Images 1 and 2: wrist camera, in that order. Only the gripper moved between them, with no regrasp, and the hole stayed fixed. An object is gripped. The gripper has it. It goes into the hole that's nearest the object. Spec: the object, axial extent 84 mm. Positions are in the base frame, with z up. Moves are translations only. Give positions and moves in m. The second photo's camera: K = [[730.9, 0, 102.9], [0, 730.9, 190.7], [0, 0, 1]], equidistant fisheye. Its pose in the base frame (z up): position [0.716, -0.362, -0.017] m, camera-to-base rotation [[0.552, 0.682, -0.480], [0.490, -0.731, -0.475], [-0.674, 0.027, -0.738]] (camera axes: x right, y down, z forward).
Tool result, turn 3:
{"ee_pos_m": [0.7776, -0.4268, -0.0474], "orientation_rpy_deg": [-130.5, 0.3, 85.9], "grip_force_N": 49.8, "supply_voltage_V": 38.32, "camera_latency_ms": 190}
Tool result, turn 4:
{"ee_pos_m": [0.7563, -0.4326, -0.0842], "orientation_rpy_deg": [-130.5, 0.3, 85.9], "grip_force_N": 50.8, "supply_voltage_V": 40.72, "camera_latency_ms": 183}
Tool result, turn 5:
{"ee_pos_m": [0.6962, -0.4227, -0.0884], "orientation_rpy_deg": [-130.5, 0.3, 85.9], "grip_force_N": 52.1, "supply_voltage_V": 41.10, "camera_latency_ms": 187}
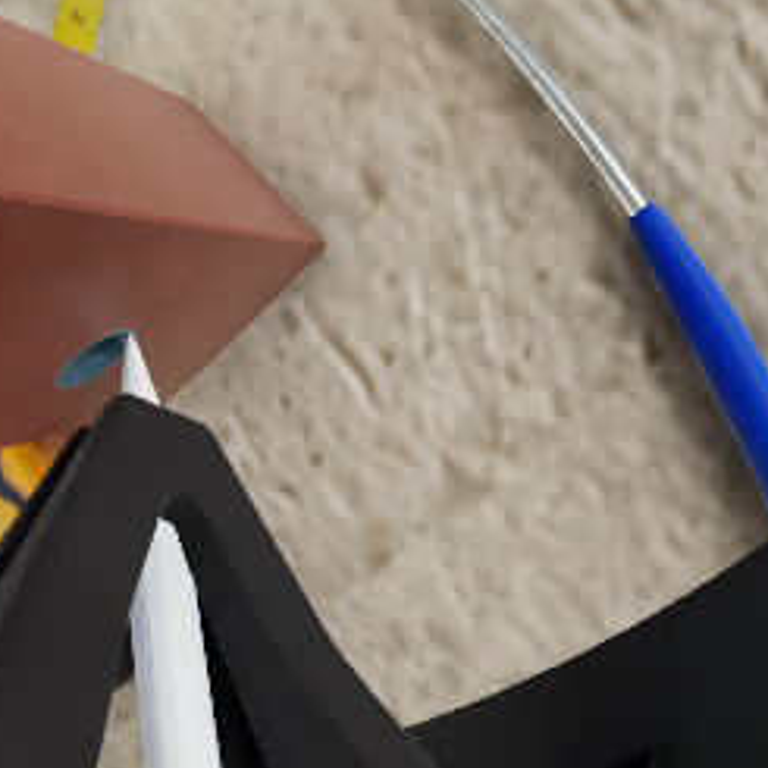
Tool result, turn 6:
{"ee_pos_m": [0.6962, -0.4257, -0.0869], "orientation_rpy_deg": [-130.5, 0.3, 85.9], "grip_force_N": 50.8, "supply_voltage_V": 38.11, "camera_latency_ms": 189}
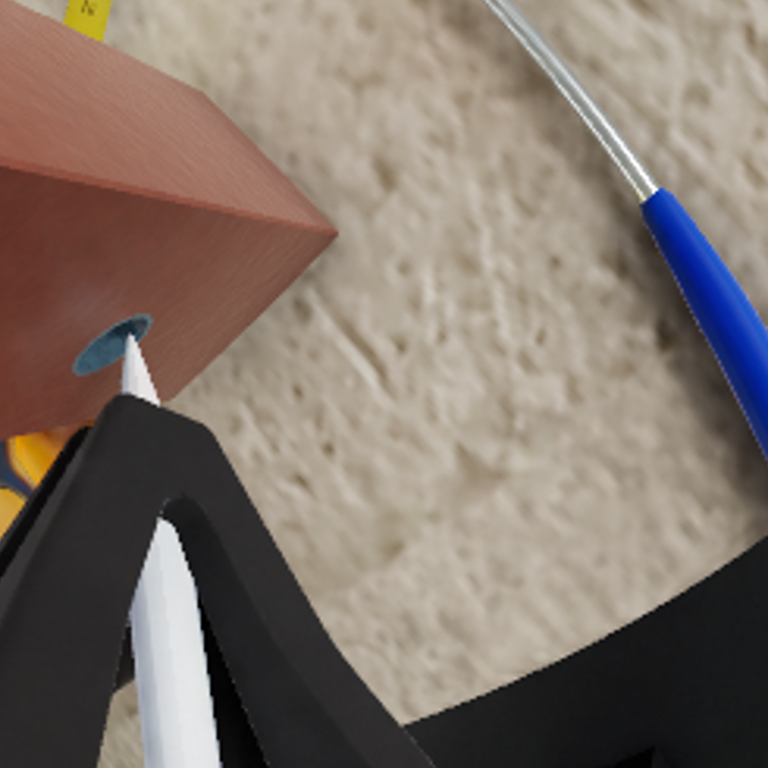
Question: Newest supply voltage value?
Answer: 38.11 V

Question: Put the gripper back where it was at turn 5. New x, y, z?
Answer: [0.6962, -0.4227, -0.0884]

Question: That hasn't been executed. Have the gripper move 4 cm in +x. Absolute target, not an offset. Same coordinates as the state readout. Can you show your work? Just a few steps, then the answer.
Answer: Now at [0.6962, -0.4257, -0.0869]
Move by [0.0400, 0.0000, 0.0000]
x: 0.6962 + 0.0400 = 0.7362
y: -0.4257 + 0.0000 = -0.4257
z: -0.0869 + 0.0000 = -0.0869
So: [0.7362, -0.4257, -0.0869]
